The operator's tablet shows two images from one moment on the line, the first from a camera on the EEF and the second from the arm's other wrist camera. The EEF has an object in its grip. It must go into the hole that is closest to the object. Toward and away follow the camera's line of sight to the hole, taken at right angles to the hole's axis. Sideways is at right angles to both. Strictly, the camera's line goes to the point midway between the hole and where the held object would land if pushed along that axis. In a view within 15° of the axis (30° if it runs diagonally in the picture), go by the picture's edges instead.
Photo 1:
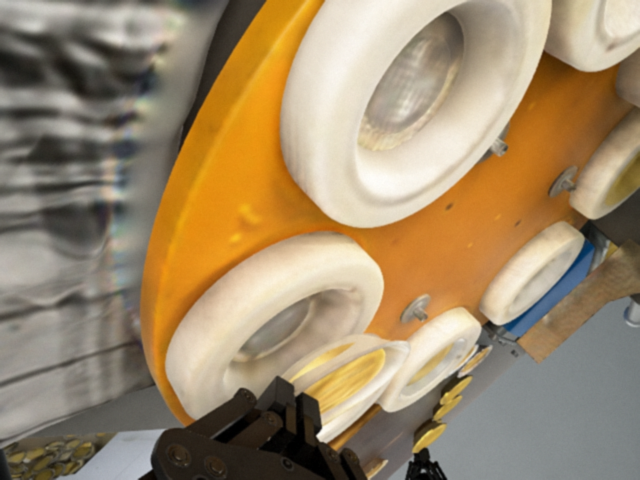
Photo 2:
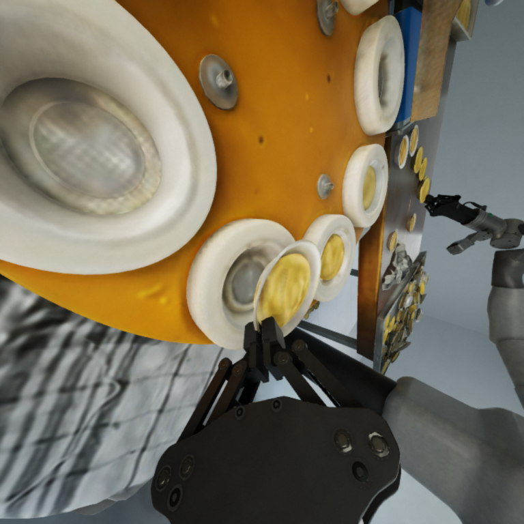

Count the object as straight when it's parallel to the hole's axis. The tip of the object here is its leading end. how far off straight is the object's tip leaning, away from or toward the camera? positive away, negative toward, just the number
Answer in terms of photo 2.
-6°
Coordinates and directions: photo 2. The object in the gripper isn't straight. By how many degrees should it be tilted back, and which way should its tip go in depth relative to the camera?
6°, tip away from the camera
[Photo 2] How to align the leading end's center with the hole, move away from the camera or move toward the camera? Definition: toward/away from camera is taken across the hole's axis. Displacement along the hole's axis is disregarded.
Toward
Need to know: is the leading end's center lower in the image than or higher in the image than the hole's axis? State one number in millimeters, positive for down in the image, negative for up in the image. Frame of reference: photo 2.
-6
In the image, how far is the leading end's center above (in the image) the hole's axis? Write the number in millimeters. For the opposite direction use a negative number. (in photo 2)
6
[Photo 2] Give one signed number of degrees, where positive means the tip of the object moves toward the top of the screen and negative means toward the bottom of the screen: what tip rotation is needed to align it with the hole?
-4
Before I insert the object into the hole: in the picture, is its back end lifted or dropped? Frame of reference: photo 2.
Dropped
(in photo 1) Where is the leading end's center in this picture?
(320, 366)
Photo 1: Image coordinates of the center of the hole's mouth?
(294, 347)
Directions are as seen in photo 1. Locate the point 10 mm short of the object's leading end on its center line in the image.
(332, 385)
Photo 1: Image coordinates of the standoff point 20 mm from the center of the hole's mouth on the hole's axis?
(320, 382)
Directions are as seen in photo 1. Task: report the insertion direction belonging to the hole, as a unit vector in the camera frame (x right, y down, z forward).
[-0.57, -0.64, 0.51]
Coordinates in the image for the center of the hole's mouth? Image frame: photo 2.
(261, 287)
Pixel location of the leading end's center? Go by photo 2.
(277, 284)
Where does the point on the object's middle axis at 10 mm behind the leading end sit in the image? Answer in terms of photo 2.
(288, 290)
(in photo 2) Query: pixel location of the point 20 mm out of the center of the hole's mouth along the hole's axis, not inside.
(280, 295)
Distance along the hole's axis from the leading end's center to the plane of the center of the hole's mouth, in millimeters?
13 mm
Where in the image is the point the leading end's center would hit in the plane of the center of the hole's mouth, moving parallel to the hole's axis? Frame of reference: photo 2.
(265, 280)
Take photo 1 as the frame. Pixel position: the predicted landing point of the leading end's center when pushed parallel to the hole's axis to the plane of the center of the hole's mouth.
(304, 344)
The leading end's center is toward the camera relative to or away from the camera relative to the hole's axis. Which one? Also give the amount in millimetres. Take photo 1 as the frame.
5 mm away
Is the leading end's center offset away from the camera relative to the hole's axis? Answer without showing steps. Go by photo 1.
Yes
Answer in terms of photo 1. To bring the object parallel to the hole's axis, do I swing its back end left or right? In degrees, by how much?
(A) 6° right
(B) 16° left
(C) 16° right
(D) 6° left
A
